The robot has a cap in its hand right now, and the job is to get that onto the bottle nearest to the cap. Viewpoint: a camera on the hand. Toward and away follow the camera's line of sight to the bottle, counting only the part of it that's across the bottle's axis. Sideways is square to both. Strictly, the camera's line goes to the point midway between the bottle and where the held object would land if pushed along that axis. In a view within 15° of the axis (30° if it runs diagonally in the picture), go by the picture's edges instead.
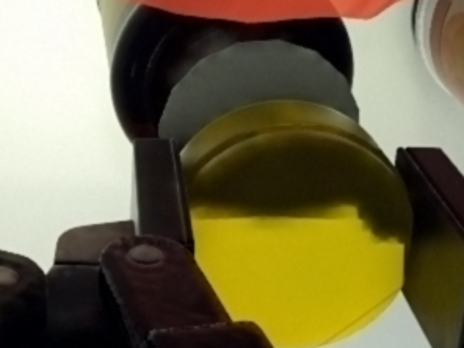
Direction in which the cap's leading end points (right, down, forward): [0.02, -0.35, 0.94]
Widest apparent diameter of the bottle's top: 205 px
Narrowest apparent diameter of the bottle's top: 181 px
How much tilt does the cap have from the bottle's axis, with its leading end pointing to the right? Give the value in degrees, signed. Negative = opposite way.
+3
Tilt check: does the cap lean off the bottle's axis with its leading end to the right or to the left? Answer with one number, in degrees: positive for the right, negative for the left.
+3
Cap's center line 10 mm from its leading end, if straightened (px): (290,234)
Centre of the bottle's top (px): (259,136)
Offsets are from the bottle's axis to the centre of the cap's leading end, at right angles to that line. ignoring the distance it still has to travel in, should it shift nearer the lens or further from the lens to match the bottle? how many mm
nearer the lens, 9.5 mm
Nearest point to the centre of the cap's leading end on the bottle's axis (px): (268,156)
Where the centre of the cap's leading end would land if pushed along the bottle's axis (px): (268,183)
